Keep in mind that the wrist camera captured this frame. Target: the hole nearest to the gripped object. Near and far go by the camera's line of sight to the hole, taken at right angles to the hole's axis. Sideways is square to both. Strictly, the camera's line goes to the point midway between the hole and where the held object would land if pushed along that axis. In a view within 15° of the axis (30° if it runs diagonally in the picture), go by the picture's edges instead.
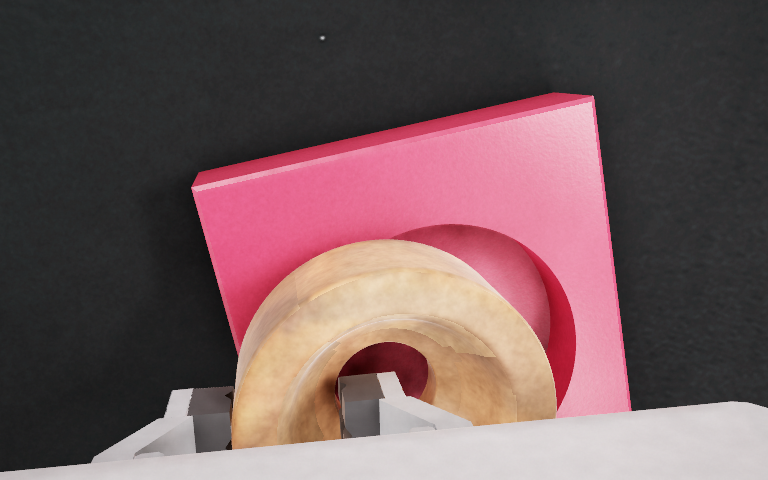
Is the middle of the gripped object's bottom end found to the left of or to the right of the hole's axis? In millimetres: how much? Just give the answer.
Left, 17 mm

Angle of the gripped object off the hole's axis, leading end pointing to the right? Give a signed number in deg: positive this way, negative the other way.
1
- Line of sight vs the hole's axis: 28 degrees

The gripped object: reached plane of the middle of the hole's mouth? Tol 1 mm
Yes
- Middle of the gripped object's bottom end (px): (380, 375)
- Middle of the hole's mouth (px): (444, 361)
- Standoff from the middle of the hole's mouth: 1 mm
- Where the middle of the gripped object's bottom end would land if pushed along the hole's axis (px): (380, 373)
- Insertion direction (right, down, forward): [-0.18, -0.23, 0.96]
